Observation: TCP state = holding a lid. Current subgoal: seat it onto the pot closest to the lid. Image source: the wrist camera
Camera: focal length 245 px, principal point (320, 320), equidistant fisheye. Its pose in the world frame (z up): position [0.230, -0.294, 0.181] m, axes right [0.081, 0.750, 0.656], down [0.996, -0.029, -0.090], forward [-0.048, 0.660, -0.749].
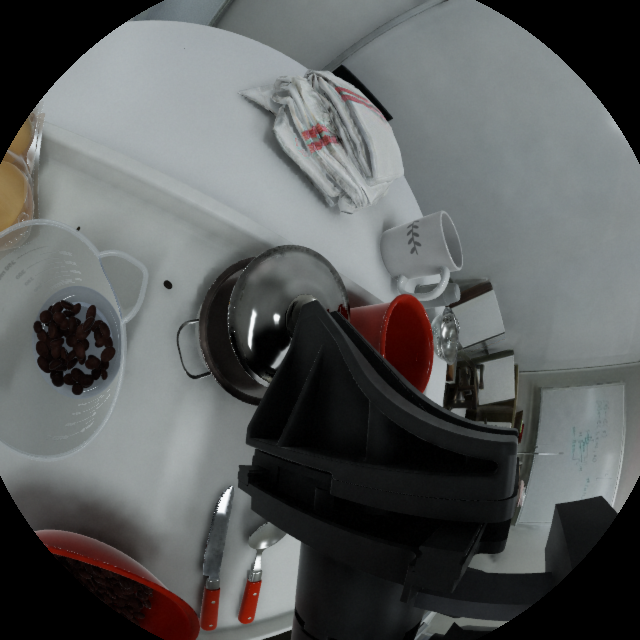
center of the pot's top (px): (274, 330)
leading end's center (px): (298, 319)
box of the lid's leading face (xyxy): [227, 245, 349, 391]
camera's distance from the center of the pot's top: 15.9 cm
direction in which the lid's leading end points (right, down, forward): [-0.65, -0.03, 0.76]
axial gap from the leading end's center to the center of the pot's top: 14.9 mm
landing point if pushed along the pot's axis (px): (285, 321)
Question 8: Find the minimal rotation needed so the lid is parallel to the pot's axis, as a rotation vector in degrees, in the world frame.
[-1, -7, 0]
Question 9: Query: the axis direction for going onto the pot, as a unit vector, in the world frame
[0.00, 0.00, -1.00]
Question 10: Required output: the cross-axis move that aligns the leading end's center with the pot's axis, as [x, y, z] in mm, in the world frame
[5.7, -9.4, 0.0]
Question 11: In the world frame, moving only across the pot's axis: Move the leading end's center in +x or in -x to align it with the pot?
+x
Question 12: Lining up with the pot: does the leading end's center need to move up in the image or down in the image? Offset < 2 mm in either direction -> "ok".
down
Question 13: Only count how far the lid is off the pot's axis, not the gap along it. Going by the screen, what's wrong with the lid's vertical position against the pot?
It's high
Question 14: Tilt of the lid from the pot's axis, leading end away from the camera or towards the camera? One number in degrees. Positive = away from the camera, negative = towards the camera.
1.3
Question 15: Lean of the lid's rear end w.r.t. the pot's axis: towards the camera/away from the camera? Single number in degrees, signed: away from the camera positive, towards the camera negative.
-1.3
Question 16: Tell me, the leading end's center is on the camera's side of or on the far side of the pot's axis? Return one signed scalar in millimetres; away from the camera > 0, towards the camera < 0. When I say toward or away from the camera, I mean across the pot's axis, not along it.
9.8
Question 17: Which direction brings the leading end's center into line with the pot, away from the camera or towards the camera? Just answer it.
towards
